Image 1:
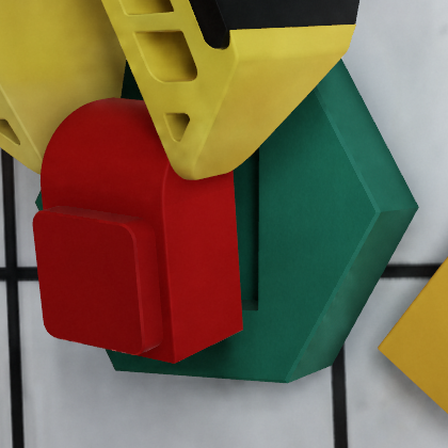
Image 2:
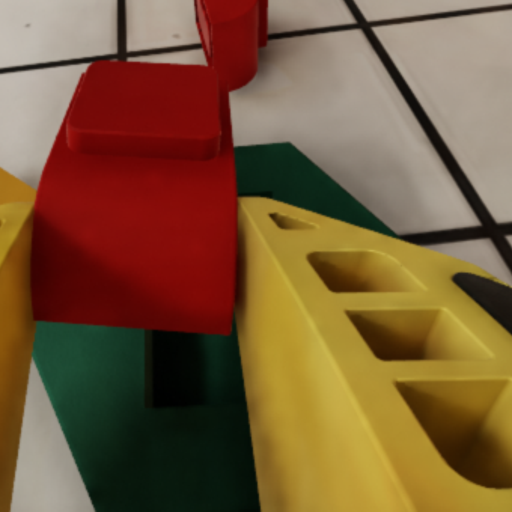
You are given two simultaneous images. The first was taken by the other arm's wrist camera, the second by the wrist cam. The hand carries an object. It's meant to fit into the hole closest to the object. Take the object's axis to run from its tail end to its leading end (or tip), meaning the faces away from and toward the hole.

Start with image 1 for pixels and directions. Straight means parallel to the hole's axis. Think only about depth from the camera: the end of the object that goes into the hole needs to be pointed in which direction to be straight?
Away from the camera
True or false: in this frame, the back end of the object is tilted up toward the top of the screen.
False
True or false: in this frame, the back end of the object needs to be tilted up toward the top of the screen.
True
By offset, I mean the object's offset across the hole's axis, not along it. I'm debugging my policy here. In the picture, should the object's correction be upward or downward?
Upward
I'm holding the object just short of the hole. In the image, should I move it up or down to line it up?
up
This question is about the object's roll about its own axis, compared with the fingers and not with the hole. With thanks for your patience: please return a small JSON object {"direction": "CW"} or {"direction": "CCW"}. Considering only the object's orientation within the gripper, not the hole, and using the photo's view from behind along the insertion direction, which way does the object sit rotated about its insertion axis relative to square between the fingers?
{"direction": "CW"}
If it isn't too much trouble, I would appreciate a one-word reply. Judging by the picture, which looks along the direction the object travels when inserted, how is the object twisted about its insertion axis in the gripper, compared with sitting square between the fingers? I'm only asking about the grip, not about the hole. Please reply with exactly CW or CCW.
CW
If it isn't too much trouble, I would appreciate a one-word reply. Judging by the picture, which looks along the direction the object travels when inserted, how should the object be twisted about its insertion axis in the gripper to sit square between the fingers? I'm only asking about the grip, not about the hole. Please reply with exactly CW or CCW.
CCW
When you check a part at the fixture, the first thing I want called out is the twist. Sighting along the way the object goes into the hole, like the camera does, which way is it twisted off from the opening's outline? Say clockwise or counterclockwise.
clockwise
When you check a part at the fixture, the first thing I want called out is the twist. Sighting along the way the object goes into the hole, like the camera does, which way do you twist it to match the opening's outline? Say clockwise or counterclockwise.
counterclockwise
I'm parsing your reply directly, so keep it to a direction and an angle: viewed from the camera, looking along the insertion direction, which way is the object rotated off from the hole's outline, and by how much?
clockwise 4°
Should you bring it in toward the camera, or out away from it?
Out away from it
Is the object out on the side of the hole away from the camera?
No
